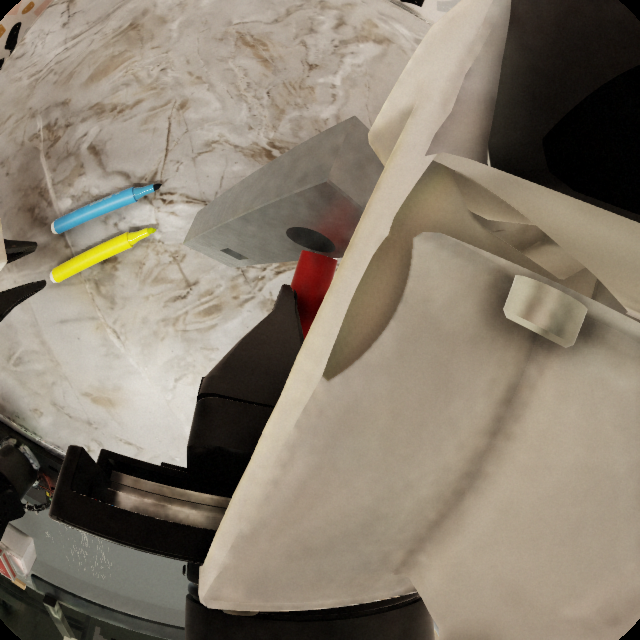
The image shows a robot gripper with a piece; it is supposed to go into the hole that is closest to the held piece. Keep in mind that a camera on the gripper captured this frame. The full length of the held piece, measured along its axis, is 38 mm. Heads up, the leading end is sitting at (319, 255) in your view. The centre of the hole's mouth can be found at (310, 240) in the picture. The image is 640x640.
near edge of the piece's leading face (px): (321, 254)
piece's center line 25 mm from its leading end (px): (302, 313)
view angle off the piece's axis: 87°
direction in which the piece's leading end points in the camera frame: [0.28, -0.95, -0.14]
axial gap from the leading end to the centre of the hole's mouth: 3 mm
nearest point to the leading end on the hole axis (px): (307, 247)
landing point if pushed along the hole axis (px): (322, 248)
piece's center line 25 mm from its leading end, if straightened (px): (299, 312)
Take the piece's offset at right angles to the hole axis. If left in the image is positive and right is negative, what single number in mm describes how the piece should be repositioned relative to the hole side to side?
+6 mm
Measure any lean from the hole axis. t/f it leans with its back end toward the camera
false
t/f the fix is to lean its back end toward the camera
true
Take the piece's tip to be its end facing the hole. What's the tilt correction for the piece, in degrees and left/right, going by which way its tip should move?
4° right
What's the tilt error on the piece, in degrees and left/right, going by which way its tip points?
4° left
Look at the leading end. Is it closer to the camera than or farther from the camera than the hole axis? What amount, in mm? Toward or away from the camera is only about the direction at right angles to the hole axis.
farther, 4 mm
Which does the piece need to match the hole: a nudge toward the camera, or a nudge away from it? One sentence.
It needs a nudge toward the camera.
